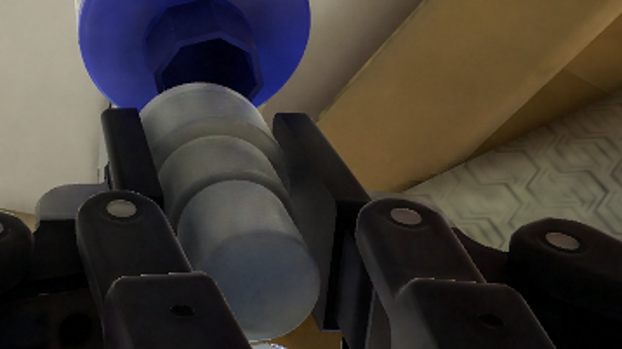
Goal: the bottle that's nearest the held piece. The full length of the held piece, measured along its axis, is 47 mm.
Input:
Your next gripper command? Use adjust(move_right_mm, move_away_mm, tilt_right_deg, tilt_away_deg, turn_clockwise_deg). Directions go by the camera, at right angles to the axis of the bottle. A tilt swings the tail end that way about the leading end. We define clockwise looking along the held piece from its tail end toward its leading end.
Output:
adjust(5.9, -6.6, -4, 14, 0)
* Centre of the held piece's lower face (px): x=197, y=150
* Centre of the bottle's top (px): x=208, y=80
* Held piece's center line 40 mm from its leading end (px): x=243, y=259
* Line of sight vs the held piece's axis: 25°
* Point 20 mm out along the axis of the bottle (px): x=228, y=142
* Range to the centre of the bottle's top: 18.3 cm
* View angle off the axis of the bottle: 35°
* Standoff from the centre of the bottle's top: 11.9 mm
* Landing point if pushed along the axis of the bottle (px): x=187, y=113
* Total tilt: 15°
